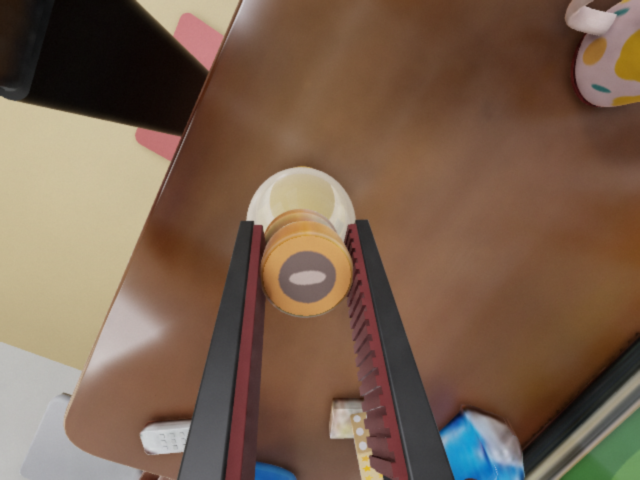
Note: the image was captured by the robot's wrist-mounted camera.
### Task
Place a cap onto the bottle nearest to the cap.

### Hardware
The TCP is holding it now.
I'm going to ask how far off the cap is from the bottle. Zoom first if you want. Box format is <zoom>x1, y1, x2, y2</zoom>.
<zoom>240, 160, 410, 330</zoom>
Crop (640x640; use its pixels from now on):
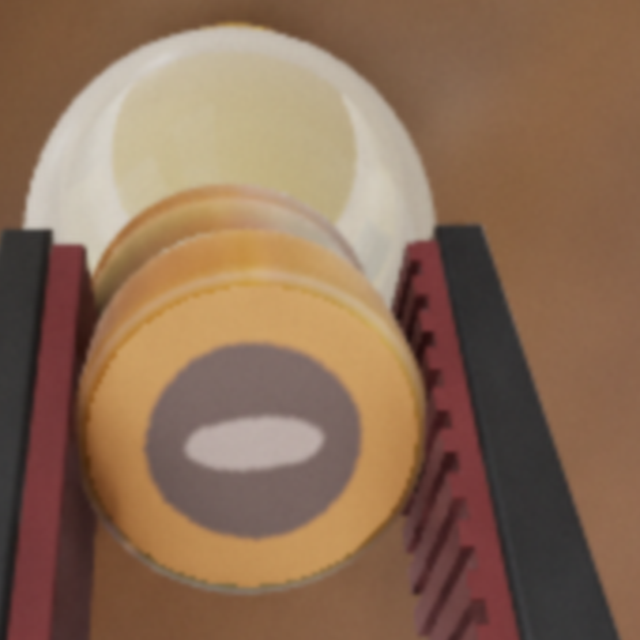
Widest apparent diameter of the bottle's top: 290 px
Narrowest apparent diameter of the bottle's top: 271 px
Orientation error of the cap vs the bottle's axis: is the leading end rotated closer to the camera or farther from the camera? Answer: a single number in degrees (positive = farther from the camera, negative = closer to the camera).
-1
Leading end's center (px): (248, 384)
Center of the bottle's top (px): (230, 343)
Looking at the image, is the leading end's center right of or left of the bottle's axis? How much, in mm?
Right, 1.9 mm
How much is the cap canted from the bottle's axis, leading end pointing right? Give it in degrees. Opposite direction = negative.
-2
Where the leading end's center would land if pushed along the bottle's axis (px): (247, 342)
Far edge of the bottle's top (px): (231, 474)
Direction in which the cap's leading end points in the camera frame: [-0.09, -0.30, 0.95]
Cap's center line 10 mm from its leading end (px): (252, 426)
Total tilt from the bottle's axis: 2 deg
